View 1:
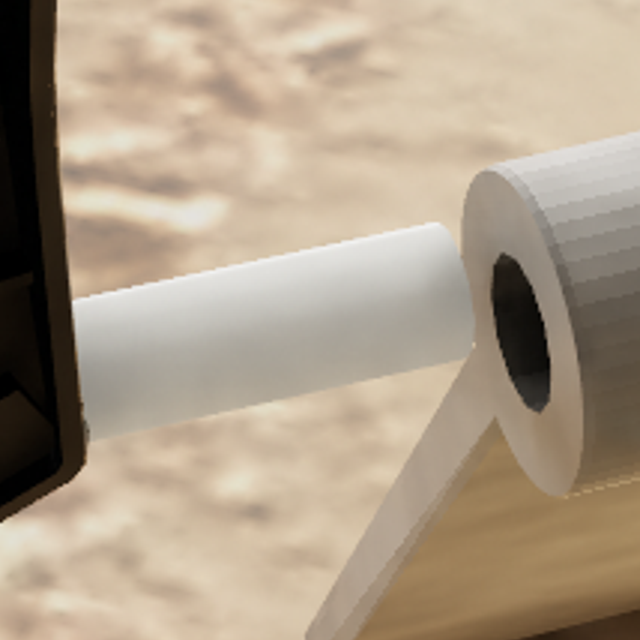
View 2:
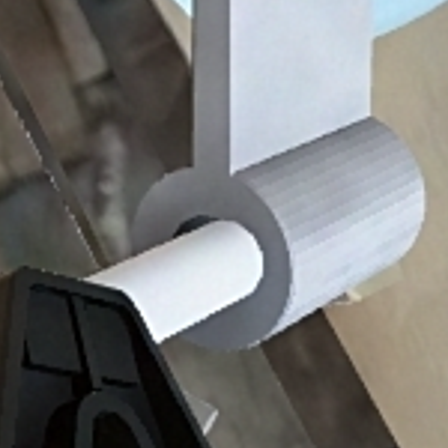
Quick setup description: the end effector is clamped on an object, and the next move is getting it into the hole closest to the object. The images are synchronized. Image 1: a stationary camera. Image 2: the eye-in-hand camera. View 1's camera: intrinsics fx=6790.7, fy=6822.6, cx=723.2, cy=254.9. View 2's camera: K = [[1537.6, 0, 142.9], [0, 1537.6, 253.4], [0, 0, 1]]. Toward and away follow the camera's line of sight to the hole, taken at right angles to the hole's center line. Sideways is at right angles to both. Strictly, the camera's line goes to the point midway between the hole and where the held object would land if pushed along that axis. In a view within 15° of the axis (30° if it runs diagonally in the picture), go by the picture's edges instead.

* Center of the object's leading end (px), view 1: [451, 290]
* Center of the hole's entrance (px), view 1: [520, 333]
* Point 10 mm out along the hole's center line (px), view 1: [356, 371]
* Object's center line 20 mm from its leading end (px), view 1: [117, 363]
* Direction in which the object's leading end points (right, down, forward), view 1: [0.93, -0.20, 0.31]
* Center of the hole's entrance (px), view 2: [208, 260]
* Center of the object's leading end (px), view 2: [227, 259]
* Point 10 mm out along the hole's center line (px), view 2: [153, 287]
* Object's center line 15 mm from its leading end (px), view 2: [142, 300]
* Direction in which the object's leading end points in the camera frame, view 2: [0.55, -0.24, 0.80]
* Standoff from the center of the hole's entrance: 2.7 mm
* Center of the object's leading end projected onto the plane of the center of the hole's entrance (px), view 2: [241, 252]
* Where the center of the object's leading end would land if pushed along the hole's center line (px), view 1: [495, 280]
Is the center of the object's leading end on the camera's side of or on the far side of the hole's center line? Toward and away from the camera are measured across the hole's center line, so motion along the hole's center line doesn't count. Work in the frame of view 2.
Camera's side
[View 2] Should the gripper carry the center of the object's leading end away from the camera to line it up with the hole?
Yes
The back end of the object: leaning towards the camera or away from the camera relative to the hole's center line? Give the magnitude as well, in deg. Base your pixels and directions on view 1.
Away, 1°
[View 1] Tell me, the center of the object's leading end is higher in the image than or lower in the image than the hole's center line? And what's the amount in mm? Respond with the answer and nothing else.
Higher, 3.3 mm
